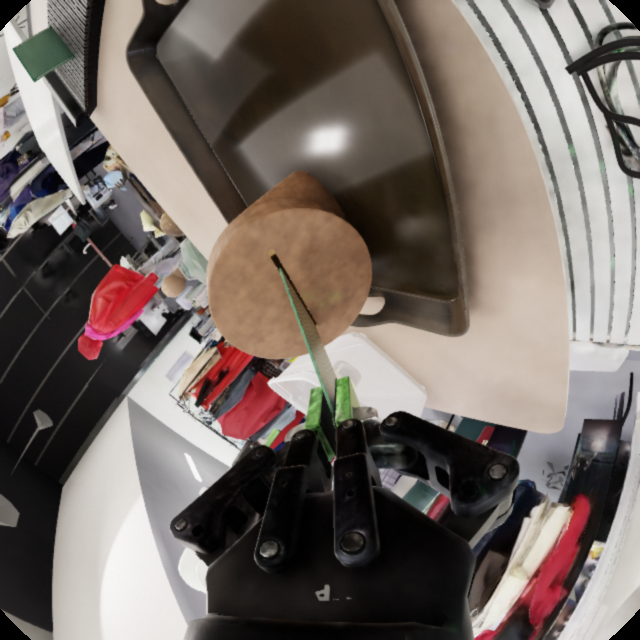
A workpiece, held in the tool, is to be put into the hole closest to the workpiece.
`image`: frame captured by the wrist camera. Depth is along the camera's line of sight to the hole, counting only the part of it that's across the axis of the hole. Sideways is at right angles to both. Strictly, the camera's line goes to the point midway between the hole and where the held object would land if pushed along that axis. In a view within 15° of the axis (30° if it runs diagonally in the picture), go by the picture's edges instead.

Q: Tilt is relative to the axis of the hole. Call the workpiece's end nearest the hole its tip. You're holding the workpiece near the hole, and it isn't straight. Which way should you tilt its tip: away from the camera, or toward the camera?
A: away

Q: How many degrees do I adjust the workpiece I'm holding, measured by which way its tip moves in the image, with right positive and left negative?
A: -7°

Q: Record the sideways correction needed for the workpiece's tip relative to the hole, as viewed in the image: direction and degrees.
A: Left, 7°

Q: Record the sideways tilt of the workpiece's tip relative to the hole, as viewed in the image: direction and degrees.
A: Right, 7°

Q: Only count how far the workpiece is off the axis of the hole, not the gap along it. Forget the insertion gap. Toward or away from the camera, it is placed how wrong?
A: Too far away from the camera
